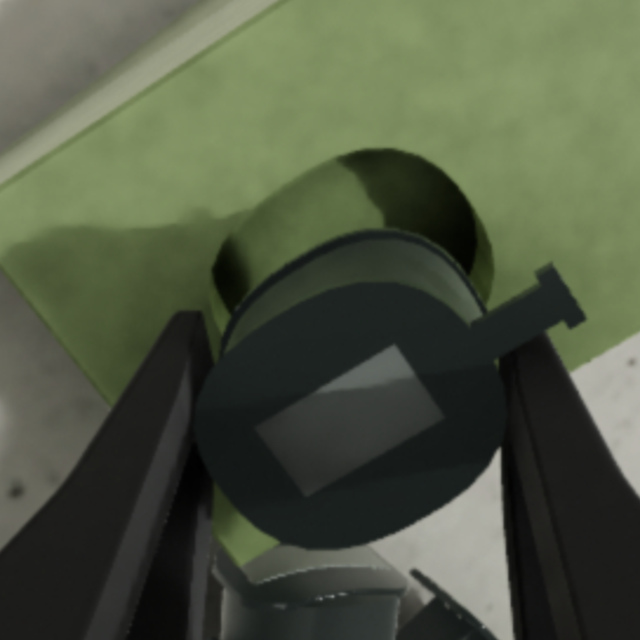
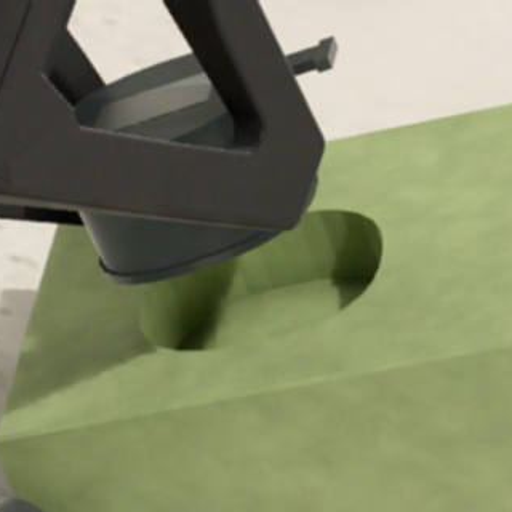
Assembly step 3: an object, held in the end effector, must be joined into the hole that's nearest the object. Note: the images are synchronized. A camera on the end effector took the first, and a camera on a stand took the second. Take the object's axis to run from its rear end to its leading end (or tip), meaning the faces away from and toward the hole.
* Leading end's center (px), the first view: (356, 352)
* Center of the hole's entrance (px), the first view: (352, 283)
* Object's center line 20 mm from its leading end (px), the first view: (349, 421)
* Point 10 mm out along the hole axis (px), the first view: (360, 310)
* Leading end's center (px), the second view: (210, 223)
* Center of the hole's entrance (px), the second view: (260, 279)
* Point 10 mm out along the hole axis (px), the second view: (239, 223)
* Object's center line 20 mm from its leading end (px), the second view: (154, 105)
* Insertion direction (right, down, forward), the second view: [0.31, 0.79, 0.53]
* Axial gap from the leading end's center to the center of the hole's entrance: 12.9 mm
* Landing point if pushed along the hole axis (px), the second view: (239, 296)
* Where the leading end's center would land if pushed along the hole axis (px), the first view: (347, 314)
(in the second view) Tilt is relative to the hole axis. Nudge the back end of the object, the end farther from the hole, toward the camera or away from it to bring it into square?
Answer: Toward the camera
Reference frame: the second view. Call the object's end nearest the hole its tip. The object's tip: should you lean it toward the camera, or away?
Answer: away
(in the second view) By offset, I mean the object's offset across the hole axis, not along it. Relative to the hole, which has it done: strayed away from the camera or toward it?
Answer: toward
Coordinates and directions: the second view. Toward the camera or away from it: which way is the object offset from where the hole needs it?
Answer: Toward
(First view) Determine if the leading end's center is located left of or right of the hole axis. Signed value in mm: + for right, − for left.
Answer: -1.7
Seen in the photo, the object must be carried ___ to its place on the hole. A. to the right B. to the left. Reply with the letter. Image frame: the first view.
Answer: A
